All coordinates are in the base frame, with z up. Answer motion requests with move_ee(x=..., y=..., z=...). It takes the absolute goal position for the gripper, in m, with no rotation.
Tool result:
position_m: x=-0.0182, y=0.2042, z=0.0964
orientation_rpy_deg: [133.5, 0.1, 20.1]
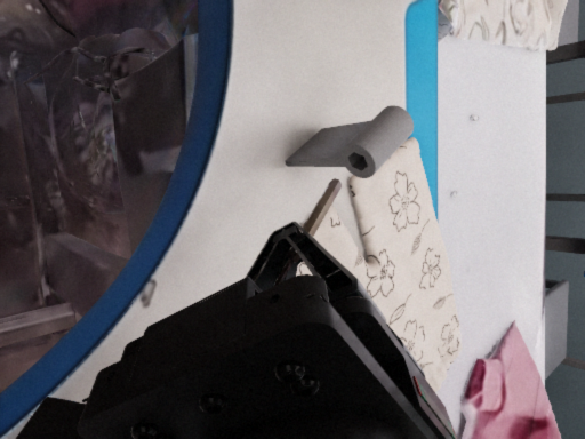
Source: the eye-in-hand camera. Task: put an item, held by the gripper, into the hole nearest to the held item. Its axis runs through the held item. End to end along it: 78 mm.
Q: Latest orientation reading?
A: [133.5, 0.1, 20.1]

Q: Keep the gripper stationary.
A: move_ee(x=-0.0182, y=0.2042, z=0.0964)
